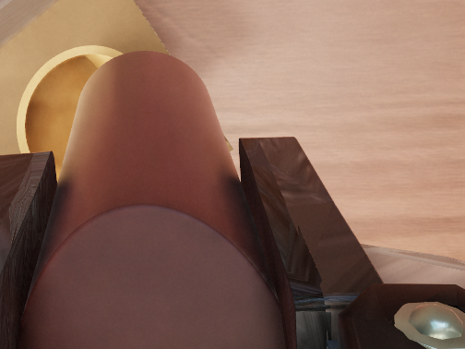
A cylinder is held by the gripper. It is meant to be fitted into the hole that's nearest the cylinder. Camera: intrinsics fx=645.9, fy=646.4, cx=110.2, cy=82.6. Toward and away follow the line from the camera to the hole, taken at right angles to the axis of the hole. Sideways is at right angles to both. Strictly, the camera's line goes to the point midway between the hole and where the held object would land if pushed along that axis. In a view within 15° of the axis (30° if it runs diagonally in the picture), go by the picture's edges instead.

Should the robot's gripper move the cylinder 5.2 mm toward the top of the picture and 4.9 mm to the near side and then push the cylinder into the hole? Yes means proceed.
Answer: No. That move goes the wrong way. Tilt the cylinder's tail end 19.1° toward the top of the picture and 21.4° to the far side, pivoting on its leading end. Shift the cylinder 5.2 mm toward the bottom of the picture and 4.9 mm to the near side. Then push it straight in.
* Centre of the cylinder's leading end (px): (144, 116)
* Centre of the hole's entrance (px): (90, 122)
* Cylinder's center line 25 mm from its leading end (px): (147, 168)
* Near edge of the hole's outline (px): (30, 98)
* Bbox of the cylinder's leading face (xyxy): [77, 50, 212, 178]
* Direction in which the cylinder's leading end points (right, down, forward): [0.03, -0.29, 0.96]
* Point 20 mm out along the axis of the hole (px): (132, 140)
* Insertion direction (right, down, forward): [-0.42, -0.12, 0.90]
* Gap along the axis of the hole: 12.3 mm
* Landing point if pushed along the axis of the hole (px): (117, 106)
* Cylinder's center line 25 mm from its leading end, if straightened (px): (215, 141)
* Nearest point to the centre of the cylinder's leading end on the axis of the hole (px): (114, 132)
